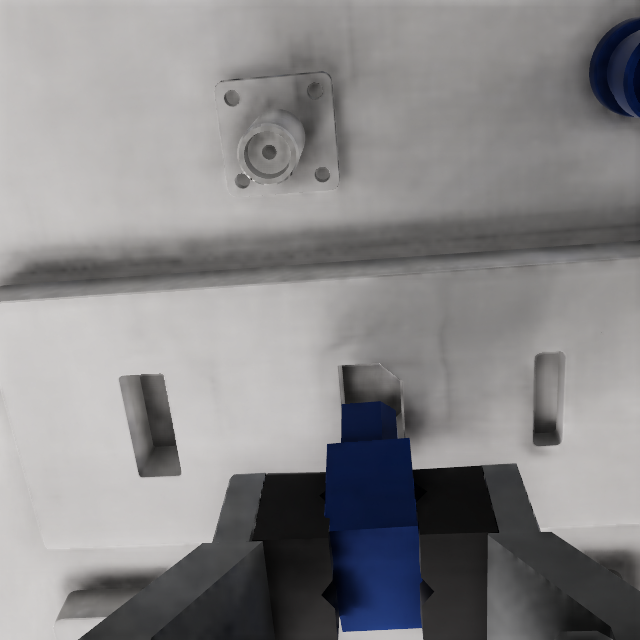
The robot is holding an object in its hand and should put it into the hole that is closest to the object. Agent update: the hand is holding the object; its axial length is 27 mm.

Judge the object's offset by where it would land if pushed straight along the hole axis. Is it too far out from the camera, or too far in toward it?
Too far out from the camera, 2 mm.
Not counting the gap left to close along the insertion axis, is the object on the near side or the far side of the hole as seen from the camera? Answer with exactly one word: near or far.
far
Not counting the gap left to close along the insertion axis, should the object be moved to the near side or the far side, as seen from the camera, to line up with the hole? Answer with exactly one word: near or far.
near
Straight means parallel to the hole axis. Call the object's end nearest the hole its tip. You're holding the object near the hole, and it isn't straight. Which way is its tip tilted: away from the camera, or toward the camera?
toward
